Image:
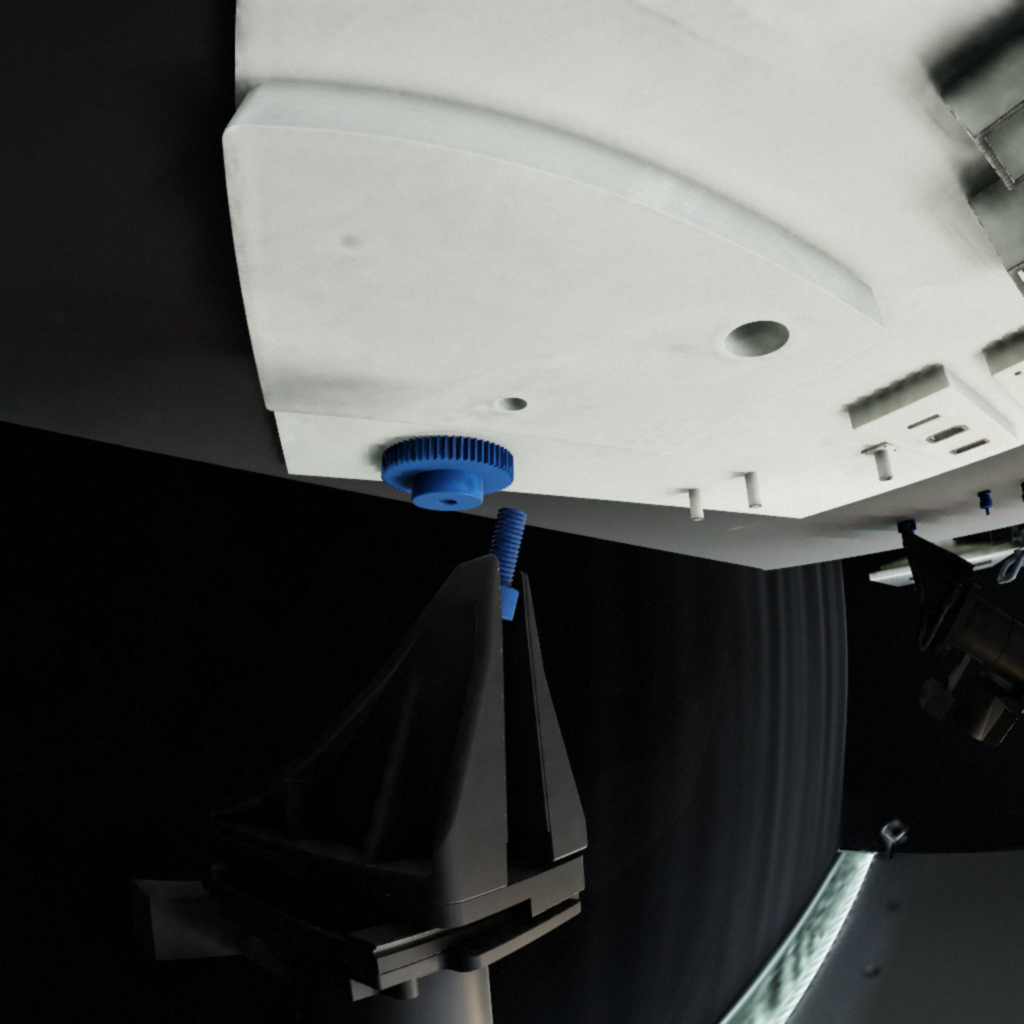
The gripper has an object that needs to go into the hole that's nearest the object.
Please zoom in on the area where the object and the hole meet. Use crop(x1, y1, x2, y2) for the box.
crop(320, 350, 630, 660)
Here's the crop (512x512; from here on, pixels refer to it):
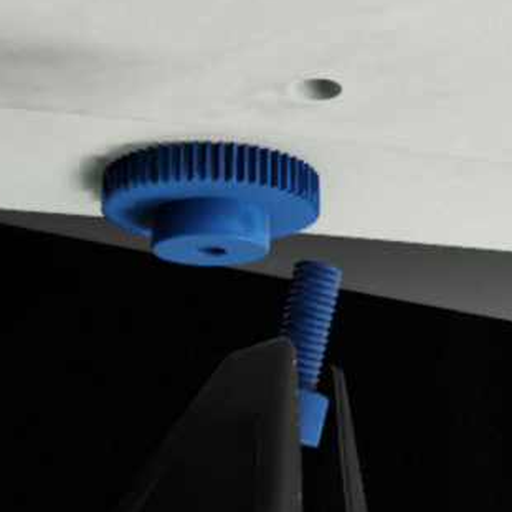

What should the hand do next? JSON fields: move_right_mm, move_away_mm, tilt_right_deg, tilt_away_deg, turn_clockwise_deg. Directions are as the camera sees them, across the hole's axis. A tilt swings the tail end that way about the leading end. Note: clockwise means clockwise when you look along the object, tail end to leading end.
{"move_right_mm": 0.2, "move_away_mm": 4.9, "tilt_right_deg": 14, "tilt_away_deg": 0, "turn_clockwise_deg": 0}

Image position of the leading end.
[318, 268]

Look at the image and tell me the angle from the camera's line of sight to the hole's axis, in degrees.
64 degrees

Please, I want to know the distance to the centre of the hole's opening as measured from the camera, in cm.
15.4 cm

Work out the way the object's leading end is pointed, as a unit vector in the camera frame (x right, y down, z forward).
[0.23, -0.95, 0.23]

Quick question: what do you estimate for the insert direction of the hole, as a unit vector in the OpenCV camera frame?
[-0.02, -0.97, 0.24]

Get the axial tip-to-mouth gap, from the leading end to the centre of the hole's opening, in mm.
34.6 mm

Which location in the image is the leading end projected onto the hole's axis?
[320, 275]

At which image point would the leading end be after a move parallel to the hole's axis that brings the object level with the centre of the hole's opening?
[315, 78]
